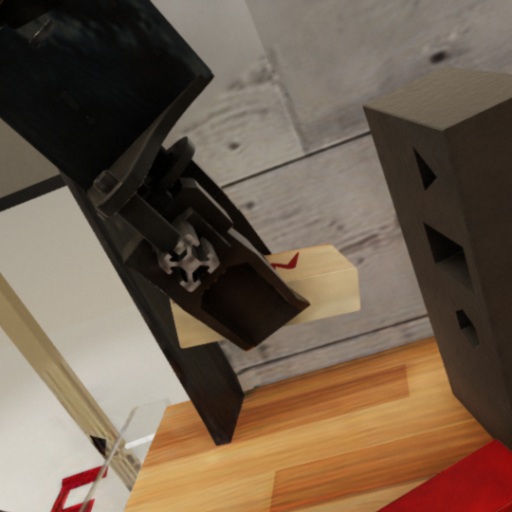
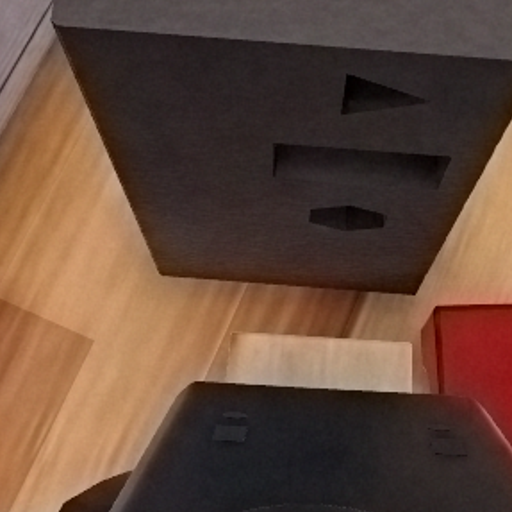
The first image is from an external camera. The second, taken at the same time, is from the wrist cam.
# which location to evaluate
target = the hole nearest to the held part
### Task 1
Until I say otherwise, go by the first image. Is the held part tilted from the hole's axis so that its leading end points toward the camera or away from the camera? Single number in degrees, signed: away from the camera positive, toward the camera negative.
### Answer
8
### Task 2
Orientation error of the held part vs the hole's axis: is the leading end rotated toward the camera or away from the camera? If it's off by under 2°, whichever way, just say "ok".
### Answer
Away
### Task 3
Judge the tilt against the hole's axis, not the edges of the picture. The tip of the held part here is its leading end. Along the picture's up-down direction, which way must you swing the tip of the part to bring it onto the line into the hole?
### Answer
Upward
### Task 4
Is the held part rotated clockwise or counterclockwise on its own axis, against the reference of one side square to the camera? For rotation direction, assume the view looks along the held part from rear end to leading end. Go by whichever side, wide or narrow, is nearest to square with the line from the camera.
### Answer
Clockwise
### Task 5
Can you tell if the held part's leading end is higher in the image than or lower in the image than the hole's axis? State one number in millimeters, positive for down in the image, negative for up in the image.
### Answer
-10
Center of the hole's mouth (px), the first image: (448, 256)
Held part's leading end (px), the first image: (346, 275)
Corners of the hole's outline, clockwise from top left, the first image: (423, 221), (462, 247), (474, 294), (435, 264)
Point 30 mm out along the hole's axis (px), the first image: (372, 293)
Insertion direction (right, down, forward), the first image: [0.89, -0.44, 0.07]
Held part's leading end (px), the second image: (319, 354)
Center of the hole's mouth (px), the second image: (358, 167)
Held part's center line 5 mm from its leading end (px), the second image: (317, 383)
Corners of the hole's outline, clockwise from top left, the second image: (272, 143), (452, 156), (437, 190), (272, 177)
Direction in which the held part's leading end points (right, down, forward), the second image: [0.06, -0.80, 0.60]
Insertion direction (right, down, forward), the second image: [0.07, -0.94, 0.34]
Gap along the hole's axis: 35 mm
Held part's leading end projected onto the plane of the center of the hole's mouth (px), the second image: (333, 149)
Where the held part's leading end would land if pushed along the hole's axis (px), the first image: (436, 231)
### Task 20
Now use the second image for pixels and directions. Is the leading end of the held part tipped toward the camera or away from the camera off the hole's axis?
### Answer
Away
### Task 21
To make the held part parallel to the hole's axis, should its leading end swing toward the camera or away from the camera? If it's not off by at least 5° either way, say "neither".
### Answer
Toward
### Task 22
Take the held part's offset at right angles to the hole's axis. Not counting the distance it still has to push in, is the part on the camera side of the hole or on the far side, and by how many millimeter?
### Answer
On the camera side, 9 mm.
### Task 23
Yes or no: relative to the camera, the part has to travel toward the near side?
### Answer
No
